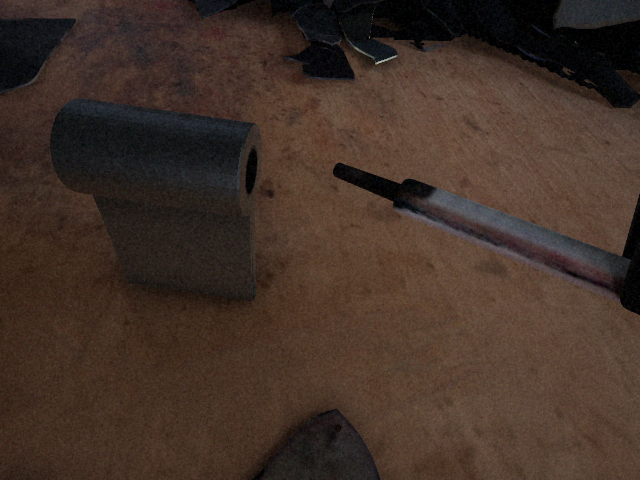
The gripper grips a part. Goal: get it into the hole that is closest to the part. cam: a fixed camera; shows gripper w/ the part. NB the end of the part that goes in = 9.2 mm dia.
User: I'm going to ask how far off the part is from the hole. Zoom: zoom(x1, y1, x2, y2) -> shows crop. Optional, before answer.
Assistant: zoom(160, 60, 440, 340)
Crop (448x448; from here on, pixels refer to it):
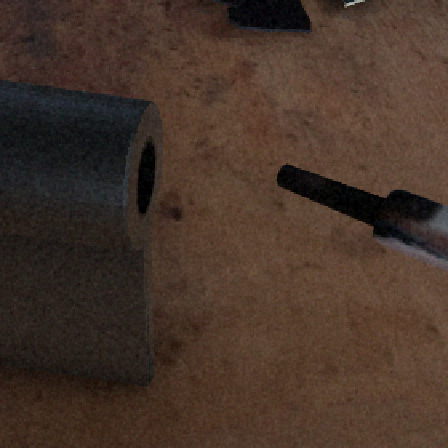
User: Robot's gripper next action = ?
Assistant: Tilt the part's rear end 12.4 degrees toward the top of the picture and 19.5 degrees further from the camera, pivoting on its leading end. Shift the part 3.9 mm toward the bottom of the picture. Then slide it straight in.
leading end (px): (280, 174)
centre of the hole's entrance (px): (146, 178)
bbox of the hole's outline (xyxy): [137, 141, 155, 214]
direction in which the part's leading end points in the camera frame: [-0.87, -0.40, 0.30]
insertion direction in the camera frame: [-0.99, -0.15, 0.02]
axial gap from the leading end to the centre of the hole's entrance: 22.3 mm
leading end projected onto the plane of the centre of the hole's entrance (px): (149, 155)
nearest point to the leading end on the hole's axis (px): (277, 197)
